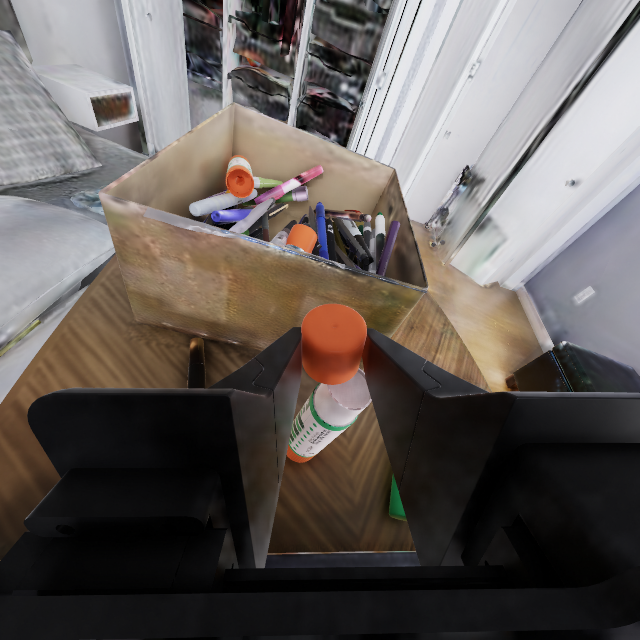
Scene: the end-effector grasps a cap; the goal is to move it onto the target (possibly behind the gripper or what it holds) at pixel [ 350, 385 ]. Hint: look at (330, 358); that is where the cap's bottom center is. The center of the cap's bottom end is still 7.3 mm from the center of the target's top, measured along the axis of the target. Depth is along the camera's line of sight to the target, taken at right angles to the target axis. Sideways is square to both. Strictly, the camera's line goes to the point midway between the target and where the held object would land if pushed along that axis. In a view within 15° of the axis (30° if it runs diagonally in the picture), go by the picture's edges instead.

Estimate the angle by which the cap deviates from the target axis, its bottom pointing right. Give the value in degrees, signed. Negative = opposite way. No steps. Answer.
14
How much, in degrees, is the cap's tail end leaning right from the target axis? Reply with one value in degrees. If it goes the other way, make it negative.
-14
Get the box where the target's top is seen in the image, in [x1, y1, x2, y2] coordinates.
[326, 363, 373, 410]
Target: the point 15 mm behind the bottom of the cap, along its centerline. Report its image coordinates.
(333, 338)
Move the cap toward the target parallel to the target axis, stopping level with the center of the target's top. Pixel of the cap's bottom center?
(325, 366)
